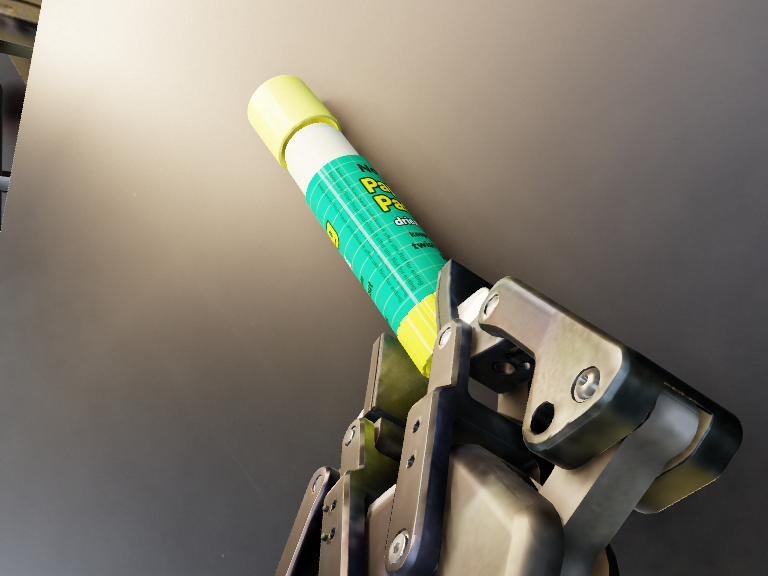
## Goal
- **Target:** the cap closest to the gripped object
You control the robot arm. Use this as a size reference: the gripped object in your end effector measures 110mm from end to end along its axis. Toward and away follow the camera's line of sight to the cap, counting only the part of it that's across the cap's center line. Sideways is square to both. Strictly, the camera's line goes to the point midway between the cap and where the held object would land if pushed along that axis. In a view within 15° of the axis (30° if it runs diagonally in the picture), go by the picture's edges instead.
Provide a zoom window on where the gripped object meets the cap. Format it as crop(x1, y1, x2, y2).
crop(200, 30, 450, 280)
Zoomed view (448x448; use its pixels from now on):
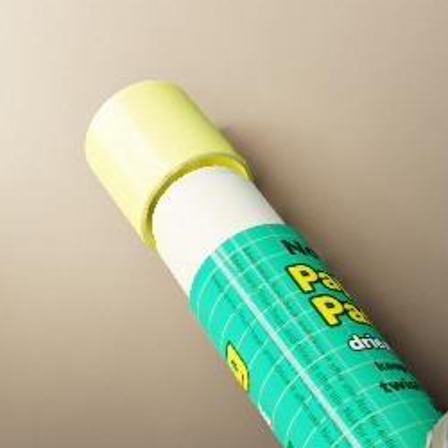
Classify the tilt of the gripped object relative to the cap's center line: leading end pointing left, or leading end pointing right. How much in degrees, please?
Right, 2 degrees
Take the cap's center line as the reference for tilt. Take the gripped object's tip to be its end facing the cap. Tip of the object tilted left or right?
Right
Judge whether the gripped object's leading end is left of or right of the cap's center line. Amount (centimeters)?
Left, 0.03 cm
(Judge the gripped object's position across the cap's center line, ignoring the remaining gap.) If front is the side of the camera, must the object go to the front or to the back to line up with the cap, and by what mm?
To the back, 1.9 mm.
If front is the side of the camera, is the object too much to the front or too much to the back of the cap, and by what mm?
Too much to the front, 1.9 mm.
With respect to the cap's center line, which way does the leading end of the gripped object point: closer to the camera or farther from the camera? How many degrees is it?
Farther, 3 degrees
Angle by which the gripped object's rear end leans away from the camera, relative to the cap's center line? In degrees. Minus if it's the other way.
-3
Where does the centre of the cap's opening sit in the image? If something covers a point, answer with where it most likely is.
[198, 206]
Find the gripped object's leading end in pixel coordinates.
[199, 209]
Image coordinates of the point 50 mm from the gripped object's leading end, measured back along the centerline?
[306, 355]
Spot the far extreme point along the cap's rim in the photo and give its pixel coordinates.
[221, 236]
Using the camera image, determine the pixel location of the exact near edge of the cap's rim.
[172, 174]
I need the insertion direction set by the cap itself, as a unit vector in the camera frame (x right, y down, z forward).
[-0.54, -0.72, 0.43]
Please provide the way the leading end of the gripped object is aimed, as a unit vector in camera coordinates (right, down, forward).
[-0.51, -0.72, 0.47]
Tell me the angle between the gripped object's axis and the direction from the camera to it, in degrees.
47 degrees
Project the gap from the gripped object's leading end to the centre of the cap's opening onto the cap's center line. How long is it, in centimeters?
0.25 cm
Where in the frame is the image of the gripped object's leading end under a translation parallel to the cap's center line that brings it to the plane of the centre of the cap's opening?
[194, 203]
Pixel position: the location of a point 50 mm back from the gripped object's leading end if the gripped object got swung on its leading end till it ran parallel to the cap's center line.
[315, 355]
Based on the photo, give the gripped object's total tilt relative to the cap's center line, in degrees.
3 degrees
